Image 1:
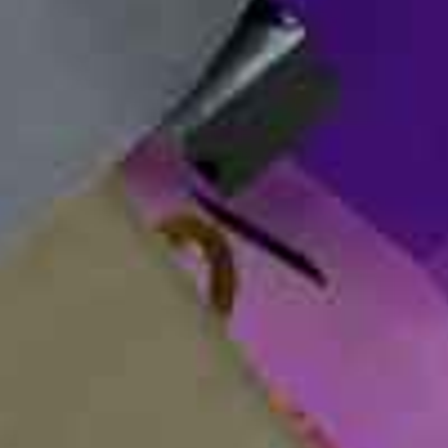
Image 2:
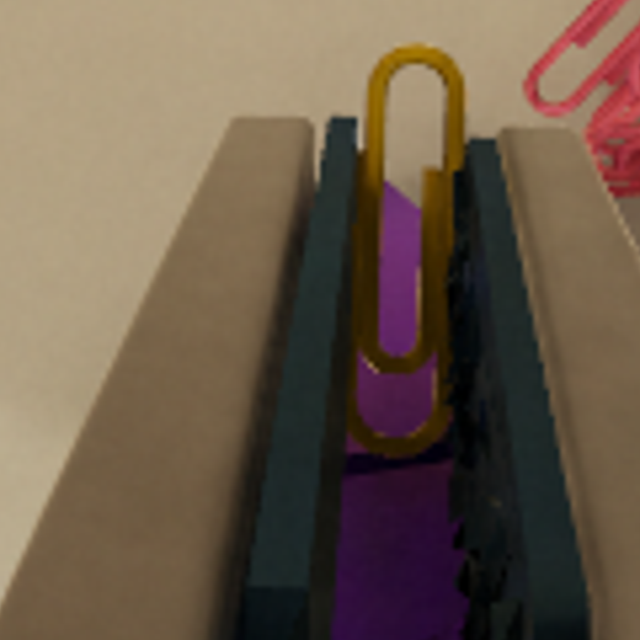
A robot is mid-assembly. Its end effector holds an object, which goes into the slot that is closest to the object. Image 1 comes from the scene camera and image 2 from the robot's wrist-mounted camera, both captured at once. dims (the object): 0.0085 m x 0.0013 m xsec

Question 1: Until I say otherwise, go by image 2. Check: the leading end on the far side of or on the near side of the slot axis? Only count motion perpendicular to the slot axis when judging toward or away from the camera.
near side

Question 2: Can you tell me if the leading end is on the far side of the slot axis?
no

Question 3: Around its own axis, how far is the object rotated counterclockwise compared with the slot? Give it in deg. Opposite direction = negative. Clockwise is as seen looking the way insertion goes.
-0.6

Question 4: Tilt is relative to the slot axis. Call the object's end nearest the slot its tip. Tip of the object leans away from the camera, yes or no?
No

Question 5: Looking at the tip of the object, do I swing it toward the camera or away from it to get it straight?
Away

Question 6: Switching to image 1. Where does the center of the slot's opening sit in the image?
(258, 237)

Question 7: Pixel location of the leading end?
(219, 229)

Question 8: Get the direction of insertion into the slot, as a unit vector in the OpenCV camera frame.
[0.65, -0.73, 0.23]

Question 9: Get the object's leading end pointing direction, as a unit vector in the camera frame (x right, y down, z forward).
[0.59, -0.79, -0.17]

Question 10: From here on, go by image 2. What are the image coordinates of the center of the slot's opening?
(386, 459)

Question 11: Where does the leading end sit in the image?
(392, 458)

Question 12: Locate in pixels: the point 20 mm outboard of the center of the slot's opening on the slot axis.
(333, 209)

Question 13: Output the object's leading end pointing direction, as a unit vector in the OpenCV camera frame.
[-0.04, 1.00, 0.03]

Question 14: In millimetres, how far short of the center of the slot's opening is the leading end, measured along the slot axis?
1.3 mm

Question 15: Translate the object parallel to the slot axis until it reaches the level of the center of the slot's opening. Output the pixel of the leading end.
(396, 472)

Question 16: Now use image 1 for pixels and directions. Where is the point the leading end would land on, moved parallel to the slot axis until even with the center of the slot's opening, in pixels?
(234, 211)

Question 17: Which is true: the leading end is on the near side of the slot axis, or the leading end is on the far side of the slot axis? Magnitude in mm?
1.0 mm to the near side
